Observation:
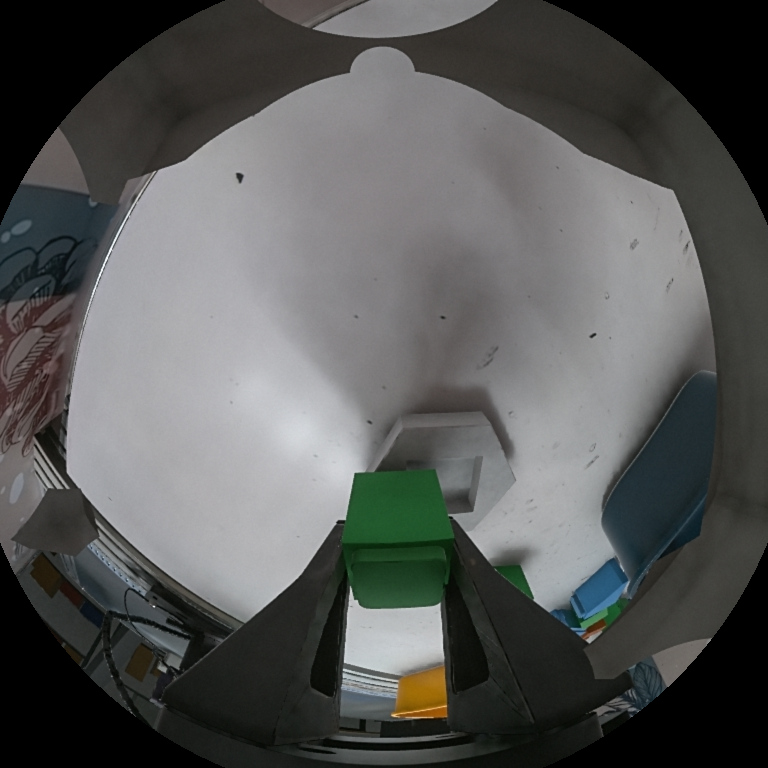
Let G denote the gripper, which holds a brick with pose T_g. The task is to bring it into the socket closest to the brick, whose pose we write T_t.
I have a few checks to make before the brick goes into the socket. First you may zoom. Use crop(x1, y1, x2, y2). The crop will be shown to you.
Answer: crop(180, 380, 520, 720)
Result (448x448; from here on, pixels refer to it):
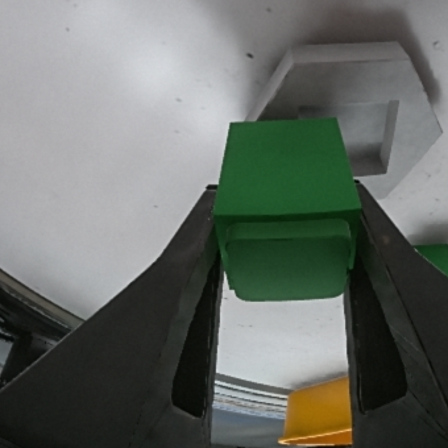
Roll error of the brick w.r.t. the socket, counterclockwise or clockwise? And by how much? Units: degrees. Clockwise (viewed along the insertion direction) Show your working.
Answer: Across its leading end, its midline runs from (234, 162) to (335, 158)
Matched to the socket, that would run from (234, 161) to (335, 159)
So it's rolled about 1° counterclockwise
=> Counterclockwise, 1 degree
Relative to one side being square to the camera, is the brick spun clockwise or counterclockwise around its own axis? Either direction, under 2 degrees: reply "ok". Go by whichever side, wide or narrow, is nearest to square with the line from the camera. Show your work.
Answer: Across its leading end, its midline runs from (234, 162) to (335, 158)
Square to the camera, that would run from (234, 162) to (335, 158)
So it's rolled about 0°
=> ok
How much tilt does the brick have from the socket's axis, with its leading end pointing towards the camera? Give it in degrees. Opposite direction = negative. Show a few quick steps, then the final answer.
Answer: If it were straight, the brick would be seen about 42° from end-on
It's seen about 39° from end-on
Its tail end leans 42 - 39 = 3° closer to the camera, so its leading end points farther from the camera
=> -3
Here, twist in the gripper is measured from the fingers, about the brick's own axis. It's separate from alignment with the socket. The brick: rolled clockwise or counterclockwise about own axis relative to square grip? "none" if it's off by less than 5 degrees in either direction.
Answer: none
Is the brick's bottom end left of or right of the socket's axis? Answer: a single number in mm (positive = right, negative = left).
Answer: -20.7
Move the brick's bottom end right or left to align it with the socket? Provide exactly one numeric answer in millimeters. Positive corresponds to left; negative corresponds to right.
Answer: -20.7
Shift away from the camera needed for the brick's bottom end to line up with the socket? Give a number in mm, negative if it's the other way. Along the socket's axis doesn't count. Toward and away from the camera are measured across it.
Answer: 4.7
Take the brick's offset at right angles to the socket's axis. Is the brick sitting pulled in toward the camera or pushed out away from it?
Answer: Pulled in toward the camera, 4.7 mm.
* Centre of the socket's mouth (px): (346, 143)
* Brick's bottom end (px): (285, 161)
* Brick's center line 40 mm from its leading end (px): (288, 263)
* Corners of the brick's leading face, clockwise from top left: (229, 121), (336, 116), (333, 194), (239, 198)
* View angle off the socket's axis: 41 degrees
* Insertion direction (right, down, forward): [0.00, -0.31, 0.95]
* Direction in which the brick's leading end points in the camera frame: [0.01, -0.26, 0.97]
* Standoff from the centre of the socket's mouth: 9.1 mm
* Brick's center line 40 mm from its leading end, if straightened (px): (290, 268)
